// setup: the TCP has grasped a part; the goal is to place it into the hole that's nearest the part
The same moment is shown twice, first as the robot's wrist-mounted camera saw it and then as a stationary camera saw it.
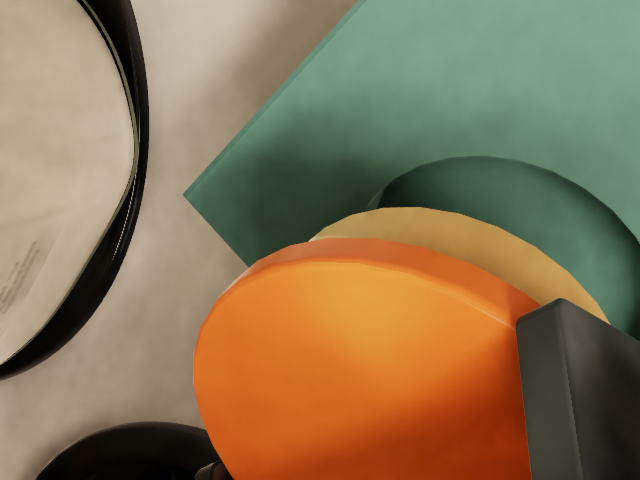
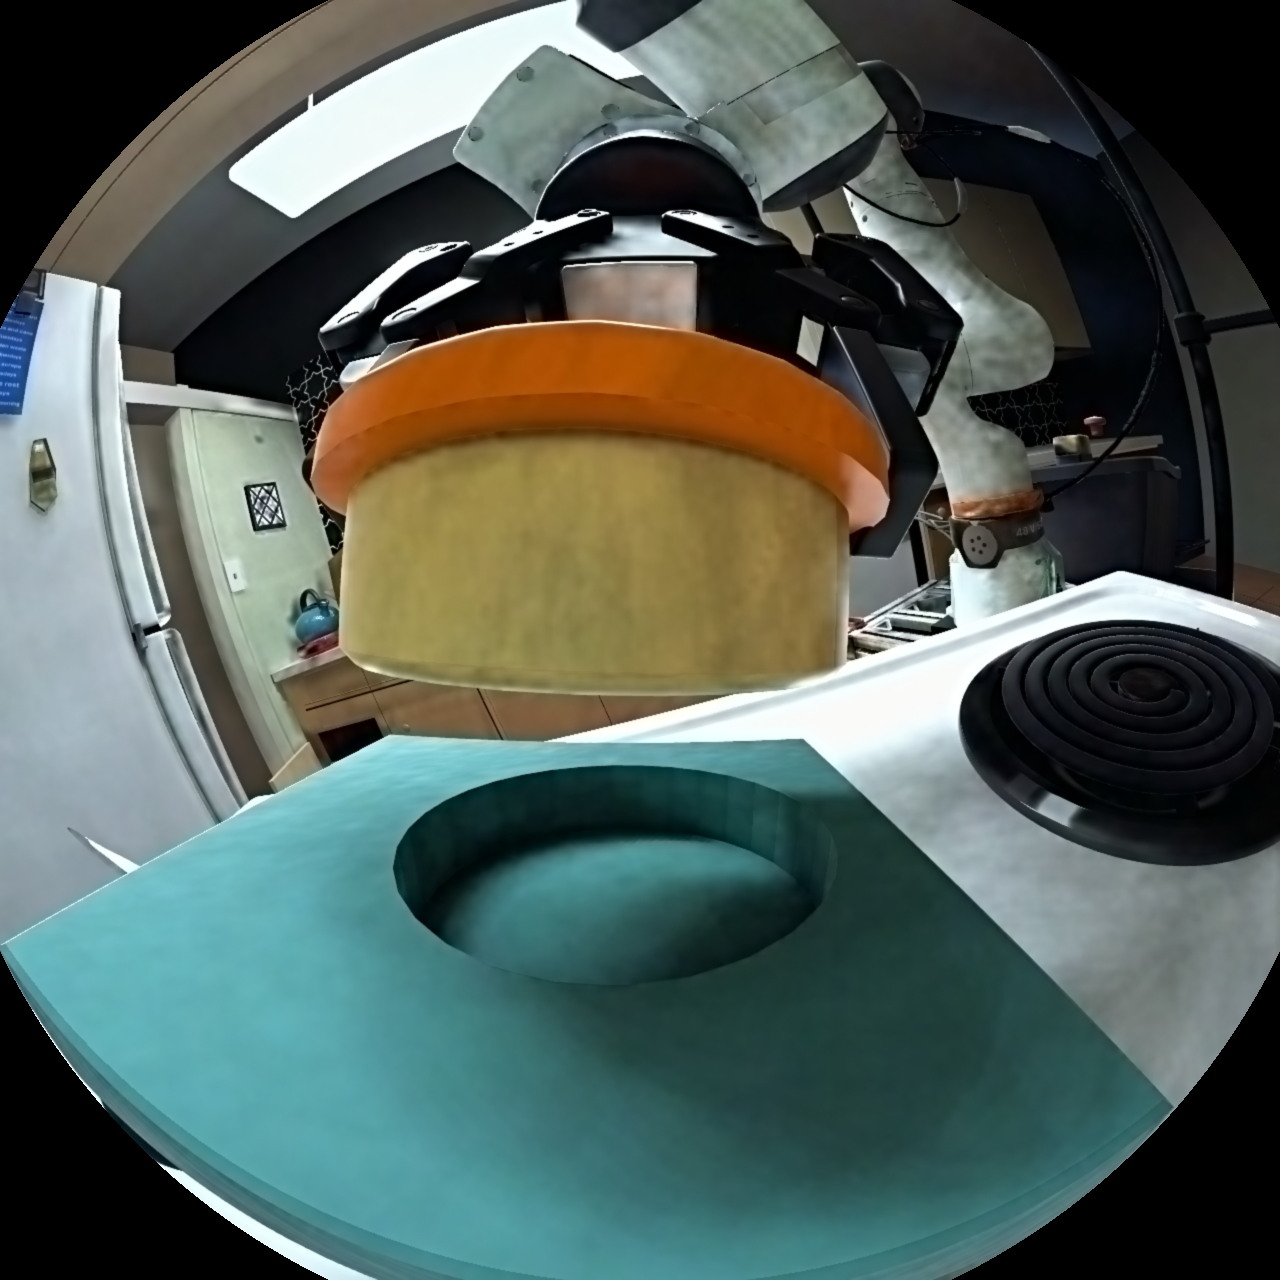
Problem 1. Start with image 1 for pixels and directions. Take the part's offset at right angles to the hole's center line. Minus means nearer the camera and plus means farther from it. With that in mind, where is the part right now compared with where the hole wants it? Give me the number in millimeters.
-3.8 mm
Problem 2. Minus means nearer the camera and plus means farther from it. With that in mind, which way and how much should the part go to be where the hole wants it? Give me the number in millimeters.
+3.8 mm
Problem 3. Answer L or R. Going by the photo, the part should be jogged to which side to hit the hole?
R
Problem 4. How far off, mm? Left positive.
3.4 mm
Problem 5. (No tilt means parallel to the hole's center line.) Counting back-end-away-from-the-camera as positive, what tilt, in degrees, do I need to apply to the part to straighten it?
-3.6 degrees
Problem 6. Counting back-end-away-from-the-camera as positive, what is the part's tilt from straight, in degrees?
3.6 degrees
